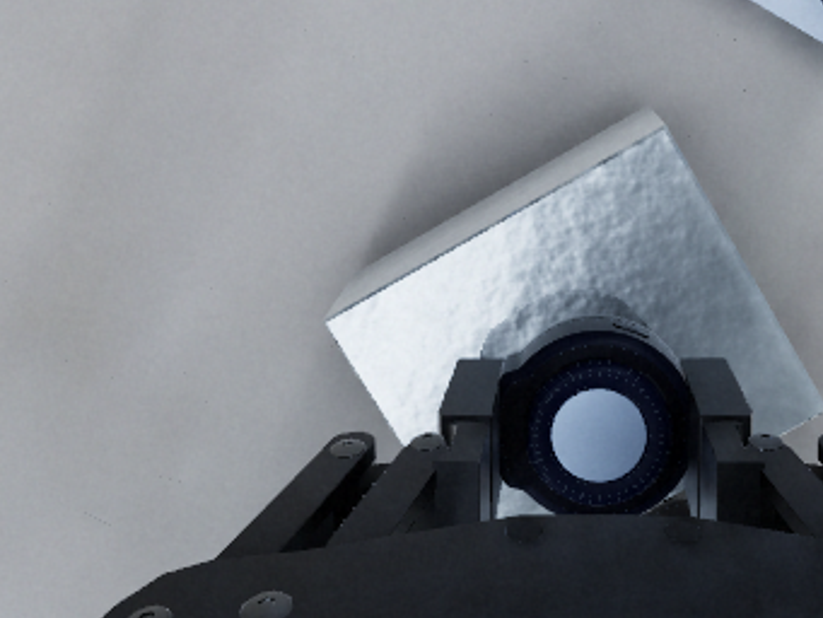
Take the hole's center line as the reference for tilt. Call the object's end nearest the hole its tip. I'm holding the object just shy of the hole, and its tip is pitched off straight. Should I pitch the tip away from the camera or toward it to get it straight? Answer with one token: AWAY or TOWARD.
TOWARD
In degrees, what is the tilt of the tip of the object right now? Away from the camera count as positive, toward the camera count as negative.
+3°
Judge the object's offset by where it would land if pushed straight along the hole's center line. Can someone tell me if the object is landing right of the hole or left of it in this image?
It's landing right of it.
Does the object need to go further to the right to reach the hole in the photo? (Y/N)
N
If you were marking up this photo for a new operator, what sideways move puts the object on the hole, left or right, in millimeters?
Left, 2.9 mm
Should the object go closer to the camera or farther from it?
Farther
